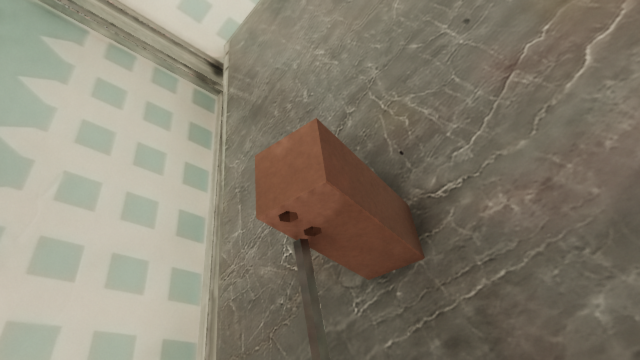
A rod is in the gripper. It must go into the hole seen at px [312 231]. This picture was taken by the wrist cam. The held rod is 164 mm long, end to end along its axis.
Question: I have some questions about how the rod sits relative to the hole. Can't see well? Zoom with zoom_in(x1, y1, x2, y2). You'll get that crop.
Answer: zoom_in(240, 200, 370, 330)
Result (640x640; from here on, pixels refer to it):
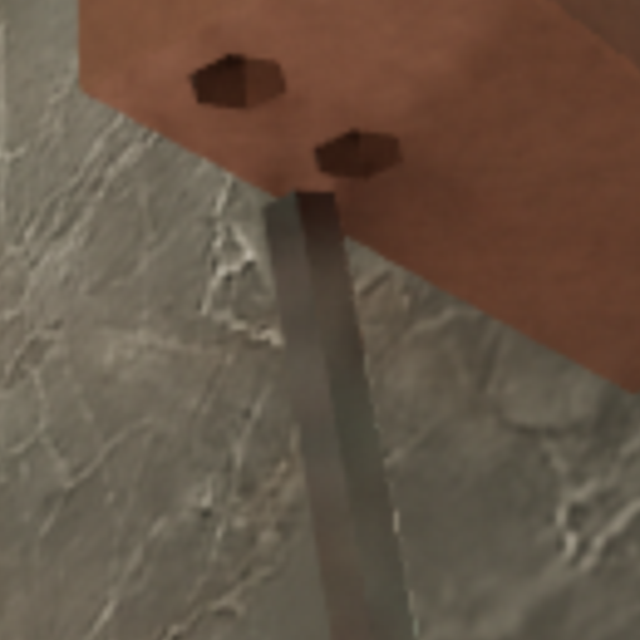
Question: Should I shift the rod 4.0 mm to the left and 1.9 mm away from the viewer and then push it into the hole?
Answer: Not yet. That move goes the wrong way. Tilt the rod's back end 4° to the left, pivoting on its leading end. Move the rod 4.0 mm to the right and 1.9 mm away from the viewer. Then guide it straight in.
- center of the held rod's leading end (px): [301, 210]
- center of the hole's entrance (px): [358, 155]
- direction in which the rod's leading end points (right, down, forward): [-0.18, -0.77, 0.62]
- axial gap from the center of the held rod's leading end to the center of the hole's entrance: 4.6 mm
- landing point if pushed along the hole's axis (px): [294, 146]
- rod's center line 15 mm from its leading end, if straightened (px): [323, 440]
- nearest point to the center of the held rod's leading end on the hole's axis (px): [365, 217]
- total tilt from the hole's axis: 4°
